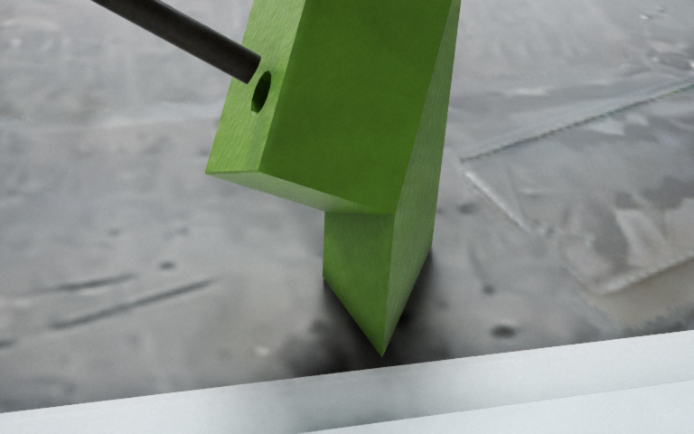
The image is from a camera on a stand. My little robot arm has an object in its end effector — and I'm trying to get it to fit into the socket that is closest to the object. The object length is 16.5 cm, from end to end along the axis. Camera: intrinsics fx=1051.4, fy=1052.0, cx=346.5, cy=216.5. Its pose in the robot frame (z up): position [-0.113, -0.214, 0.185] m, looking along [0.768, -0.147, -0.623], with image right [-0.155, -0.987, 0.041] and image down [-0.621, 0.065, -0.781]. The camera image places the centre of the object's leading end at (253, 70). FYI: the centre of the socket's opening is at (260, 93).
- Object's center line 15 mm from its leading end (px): (190, 35)
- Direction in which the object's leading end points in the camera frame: [0.86, 0.44, 0.26]
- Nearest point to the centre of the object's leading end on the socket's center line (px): (246, 87)
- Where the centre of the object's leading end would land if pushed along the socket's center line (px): (268, 75)
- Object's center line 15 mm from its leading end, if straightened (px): (187, 46)
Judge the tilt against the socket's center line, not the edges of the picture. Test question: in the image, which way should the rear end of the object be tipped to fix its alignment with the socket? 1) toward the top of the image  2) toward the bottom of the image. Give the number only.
2
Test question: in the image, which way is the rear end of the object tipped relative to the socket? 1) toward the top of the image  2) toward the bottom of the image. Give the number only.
1
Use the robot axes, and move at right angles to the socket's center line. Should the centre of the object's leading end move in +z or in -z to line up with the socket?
-z
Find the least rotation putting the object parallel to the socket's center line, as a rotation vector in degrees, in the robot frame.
[-4, -5, 11]
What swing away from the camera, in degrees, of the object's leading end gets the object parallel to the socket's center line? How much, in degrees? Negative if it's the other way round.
9.0
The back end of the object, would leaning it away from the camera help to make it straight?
No
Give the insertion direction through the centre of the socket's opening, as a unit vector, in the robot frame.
[0.00, -0.90, -0.43]
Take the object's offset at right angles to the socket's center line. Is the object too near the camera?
Yes
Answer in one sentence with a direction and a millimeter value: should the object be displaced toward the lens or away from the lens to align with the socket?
It should be displaced 1.3 mm away from the lens.
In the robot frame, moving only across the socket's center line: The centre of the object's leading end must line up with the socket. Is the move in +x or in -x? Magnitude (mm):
-x, 0.7 mm
